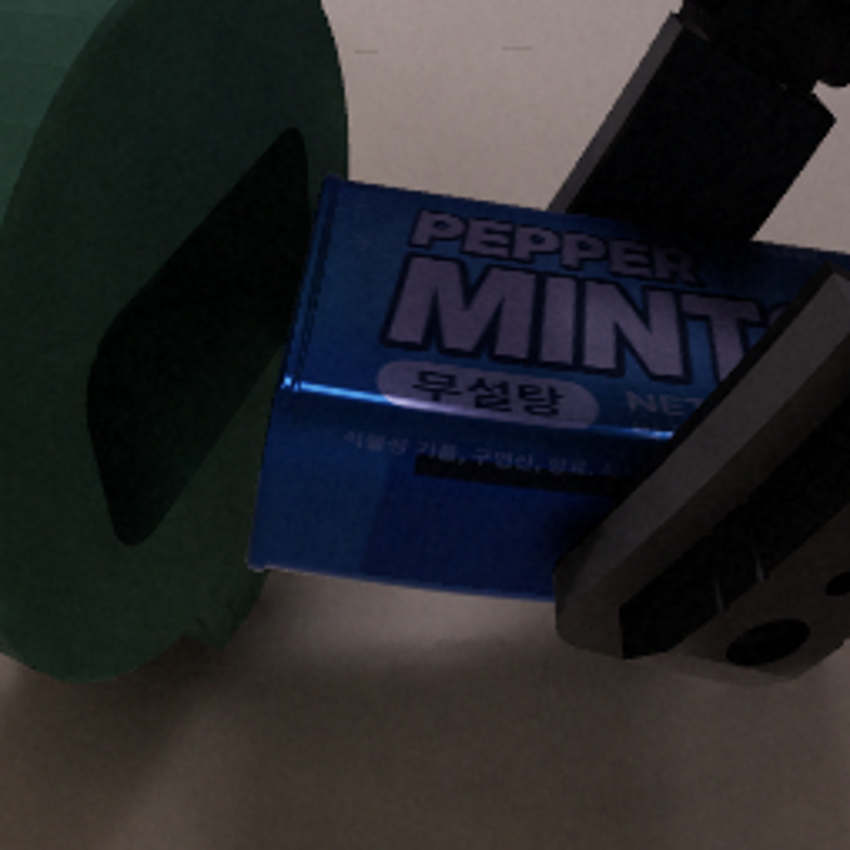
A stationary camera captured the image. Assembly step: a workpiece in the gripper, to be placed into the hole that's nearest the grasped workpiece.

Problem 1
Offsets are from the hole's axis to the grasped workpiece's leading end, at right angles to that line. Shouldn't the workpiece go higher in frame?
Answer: Yes

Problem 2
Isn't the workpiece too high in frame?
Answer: No

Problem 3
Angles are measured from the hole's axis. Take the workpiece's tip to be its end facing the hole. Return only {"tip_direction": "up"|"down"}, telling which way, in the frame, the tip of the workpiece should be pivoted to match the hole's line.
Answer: {"tip_direction": "up"}

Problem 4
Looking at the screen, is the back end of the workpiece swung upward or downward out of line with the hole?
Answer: upward

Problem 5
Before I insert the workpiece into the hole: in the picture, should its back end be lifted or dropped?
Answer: Dropped

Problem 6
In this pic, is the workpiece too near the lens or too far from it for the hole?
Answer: Too far

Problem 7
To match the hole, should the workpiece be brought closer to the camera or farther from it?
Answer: Closer

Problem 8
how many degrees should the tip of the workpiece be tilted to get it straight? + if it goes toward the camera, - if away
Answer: -16°

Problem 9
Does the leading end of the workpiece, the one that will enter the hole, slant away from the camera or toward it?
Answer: toward
